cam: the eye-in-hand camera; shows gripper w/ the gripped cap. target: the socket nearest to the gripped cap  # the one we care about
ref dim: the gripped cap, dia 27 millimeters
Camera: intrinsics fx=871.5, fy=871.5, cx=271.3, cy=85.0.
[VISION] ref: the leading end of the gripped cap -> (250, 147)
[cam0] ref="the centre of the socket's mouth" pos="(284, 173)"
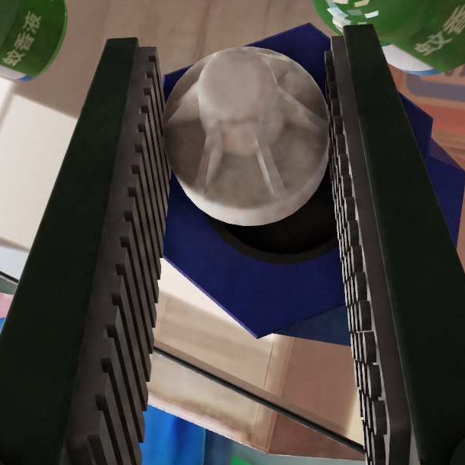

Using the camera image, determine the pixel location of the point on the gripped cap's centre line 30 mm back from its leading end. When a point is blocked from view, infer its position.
(240, 101)

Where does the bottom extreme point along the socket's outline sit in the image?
(284, 254)

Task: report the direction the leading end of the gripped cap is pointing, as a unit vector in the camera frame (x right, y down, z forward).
[0.02, 0.28, 0.96]

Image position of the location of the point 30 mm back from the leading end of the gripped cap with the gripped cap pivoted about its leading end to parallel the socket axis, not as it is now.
(241, 111)

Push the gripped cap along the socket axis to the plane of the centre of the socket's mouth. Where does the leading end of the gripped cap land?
(251, 152)

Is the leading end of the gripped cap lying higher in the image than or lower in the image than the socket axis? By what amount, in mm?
higher, 3.8 mm

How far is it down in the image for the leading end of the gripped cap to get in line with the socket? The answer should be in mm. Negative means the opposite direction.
+3.8

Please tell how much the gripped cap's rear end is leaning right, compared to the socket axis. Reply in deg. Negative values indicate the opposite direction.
0

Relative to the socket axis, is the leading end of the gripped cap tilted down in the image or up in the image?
down

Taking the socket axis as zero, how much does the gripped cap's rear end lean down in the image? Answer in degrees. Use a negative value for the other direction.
-3
